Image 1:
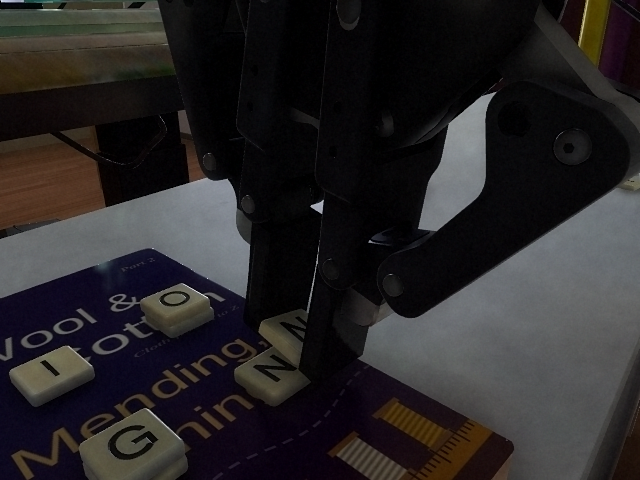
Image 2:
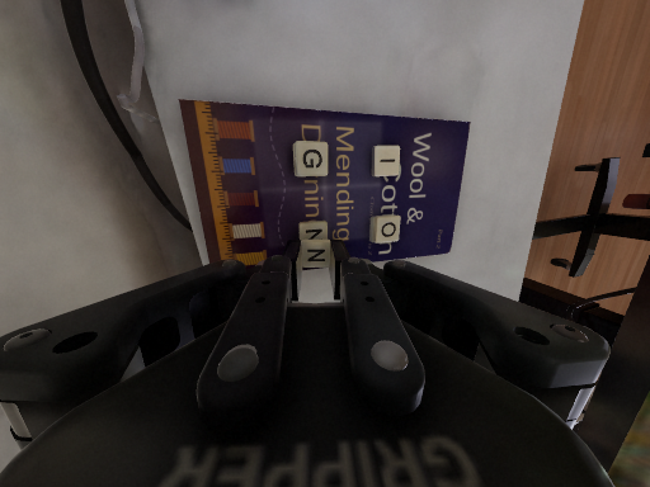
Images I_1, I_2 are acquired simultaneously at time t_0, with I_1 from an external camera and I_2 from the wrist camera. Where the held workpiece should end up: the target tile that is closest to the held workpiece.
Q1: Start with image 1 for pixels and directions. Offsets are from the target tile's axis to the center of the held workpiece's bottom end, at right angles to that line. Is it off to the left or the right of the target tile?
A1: right
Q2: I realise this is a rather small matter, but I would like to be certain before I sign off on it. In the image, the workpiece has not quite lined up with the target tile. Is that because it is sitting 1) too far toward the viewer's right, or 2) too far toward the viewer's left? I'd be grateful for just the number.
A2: 1
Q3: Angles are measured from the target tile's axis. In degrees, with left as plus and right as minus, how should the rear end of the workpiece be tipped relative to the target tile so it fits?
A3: +16°
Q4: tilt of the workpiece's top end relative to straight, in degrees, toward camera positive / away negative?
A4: +2°
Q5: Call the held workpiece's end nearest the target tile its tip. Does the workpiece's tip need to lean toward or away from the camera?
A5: It needs to lean toward the camera.
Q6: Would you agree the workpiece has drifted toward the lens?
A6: No
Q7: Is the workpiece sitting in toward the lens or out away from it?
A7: out
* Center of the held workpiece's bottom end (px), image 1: (297, 340)
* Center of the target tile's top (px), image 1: (275, 367)
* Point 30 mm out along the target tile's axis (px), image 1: (270, 282)
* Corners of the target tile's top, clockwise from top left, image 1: (231, 368), (276, 342), (318, 366), (273, 397)
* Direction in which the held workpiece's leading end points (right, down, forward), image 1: [-0.27, 0.88, 0.40]
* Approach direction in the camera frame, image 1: [0.01, 0.92, 0.40]
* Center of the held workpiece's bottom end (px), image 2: (316, 252)
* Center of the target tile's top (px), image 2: (314, 236)
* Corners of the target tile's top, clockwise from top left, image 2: (299, 223), (327, 221), (328, 248), (300, 251)
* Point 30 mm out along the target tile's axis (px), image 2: (325, 249)
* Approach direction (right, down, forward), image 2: [-0.26, -0.27, 0.93]
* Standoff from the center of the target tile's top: 5.4 mm
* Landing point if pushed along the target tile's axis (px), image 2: (314, 249)
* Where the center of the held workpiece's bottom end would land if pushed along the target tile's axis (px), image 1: (297, 353)
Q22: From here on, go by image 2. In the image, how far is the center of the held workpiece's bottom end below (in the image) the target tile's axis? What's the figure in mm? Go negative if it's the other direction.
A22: 9.8
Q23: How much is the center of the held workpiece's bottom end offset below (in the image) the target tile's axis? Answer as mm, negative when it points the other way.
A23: 9.8
